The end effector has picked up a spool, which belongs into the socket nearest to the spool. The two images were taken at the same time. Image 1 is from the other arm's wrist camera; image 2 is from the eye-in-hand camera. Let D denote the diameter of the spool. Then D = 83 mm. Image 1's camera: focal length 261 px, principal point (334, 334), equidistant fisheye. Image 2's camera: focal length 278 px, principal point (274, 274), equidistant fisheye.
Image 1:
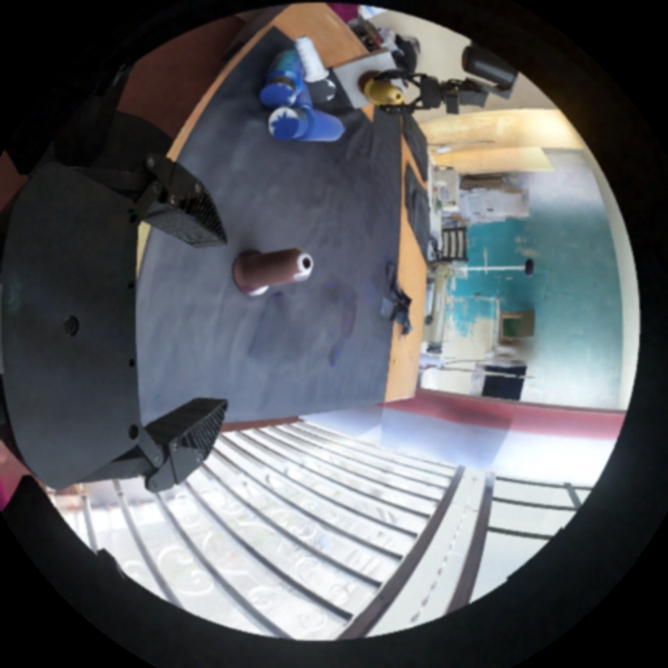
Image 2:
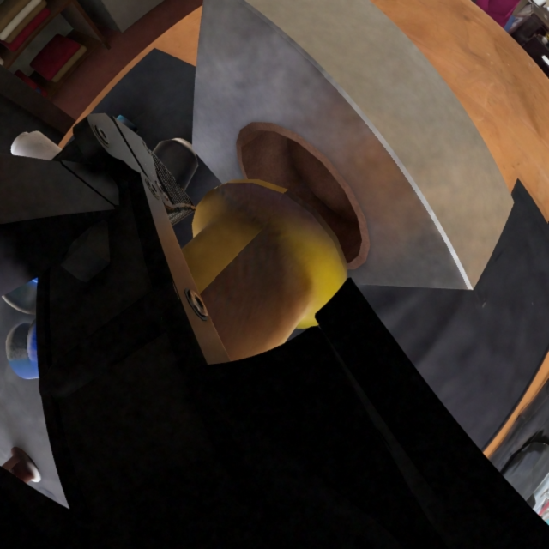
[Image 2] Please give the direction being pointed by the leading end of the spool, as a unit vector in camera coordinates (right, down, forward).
[0.48, -0.59, 0.65]
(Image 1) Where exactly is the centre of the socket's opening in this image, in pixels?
(374, 84)
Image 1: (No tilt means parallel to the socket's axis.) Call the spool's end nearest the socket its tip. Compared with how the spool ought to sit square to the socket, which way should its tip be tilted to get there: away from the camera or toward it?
Toward it
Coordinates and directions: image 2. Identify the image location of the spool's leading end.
(263, 261)
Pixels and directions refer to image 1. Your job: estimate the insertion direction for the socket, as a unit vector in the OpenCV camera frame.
[0.03, -0.95, 0.31]
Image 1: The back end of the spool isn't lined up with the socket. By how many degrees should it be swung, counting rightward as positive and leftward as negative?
-29°
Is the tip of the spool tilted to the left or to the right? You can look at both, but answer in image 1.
The tip is tilted to the left.
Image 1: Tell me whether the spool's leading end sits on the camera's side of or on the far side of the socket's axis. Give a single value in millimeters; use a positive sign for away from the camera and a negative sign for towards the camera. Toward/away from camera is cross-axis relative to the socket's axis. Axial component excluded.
11.6
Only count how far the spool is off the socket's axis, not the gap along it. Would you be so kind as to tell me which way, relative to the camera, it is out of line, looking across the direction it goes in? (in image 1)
Away from the camera
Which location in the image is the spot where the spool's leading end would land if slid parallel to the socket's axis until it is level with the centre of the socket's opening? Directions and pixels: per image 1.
(376, 87)
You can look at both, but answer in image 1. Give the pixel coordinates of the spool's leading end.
(377, 91)
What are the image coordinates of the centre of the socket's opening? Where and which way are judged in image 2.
(295, 202)
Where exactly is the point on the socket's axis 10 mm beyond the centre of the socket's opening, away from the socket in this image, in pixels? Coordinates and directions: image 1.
(374, 85)
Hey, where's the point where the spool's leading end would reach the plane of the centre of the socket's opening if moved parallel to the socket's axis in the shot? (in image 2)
(310, 219)
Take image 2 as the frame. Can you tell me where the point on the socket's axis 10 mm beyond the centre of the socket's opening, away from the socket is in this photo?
(281, 213)
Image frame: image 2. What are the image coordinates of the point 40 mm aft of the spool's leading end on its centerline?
(213, 318)
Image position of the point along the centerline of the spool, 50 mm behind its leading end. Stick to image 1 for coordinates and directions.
(388, 93)
